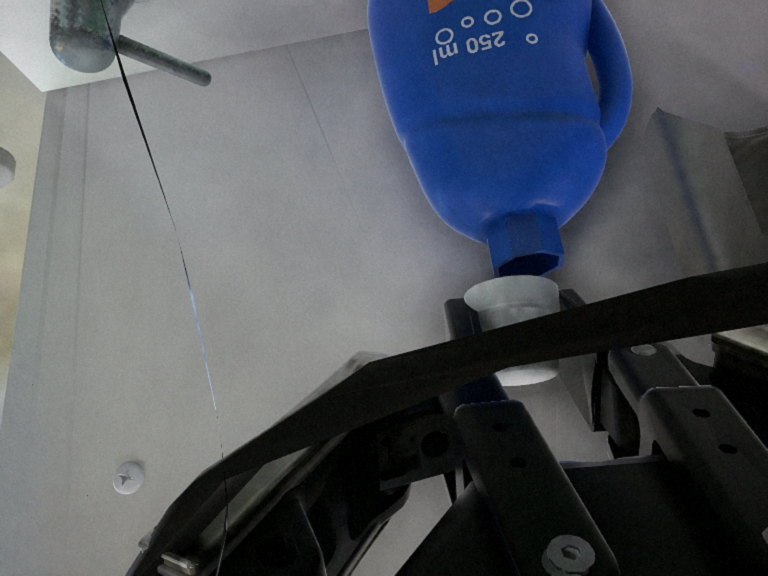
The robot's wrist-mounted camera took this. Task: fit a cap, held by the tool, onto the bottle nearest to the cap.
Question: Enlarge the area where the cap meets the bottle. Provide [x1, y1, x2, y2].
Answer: [390, 230, 580, 420]
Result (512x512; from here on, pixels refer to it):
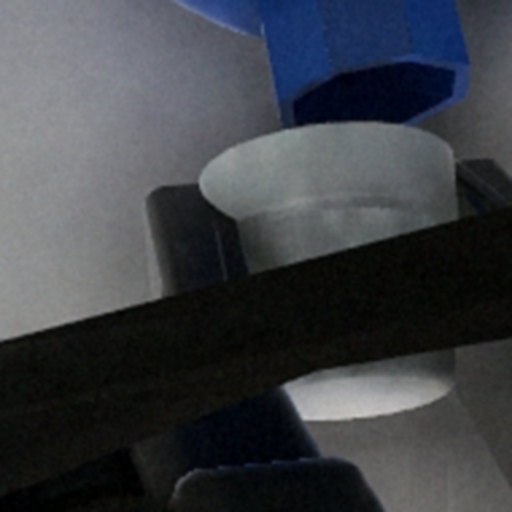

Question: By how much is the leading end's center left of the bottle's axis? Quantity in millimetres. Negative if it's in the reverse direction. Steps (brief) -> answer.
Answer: Leading end at [323, 167], bottle at [372, 98]
Gap along the axis ≈ 5.6 mm
Pushed straight on, it lands at [313, 116]
Its miss has a component of 61.9 px left
Scale that way ≈ 10.2 px/mm
Offset = 61.9 / 10.2 = 6.1 mm
=> 6.1

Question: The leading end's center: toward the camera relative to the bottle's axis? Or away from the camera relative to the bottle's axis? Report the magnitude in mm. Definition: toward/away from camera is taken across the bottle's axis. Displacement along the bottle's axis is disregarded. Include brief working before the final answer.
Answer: Leading end at [323, 167], bottle at [372, 98]
Gap along the axis ≈ 5.6 mm
Pushed straight on, it lands at [313, 116]
Its miss has a component of 5.3 px away from the camera
Scale that way ≈ 3.74 px/mm
Offset = 5.3 / 3.74 = 1.4 mm
=> 1.4 mm away

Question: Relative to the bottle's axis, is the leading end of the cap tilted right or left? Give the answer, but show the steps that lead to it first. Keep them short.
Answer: Leading end at [323, 167]
20 mm back along its center line: [352, 362]
If it were straight, that would be at [363, 360]
The difference has a component of 11.5 px left
At about 10.7 px/mm, that's 11.5 / 10.7 = 1.1 mm
Its back end leans asin(1.1 / 20) = 3° that way, so its leading end points right
=> Right

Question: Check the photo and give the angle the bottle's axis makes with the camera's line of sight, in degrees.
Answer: 68

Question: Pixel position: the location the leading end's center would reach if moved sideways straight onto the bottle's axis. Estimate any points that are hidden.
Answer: [384, 150]
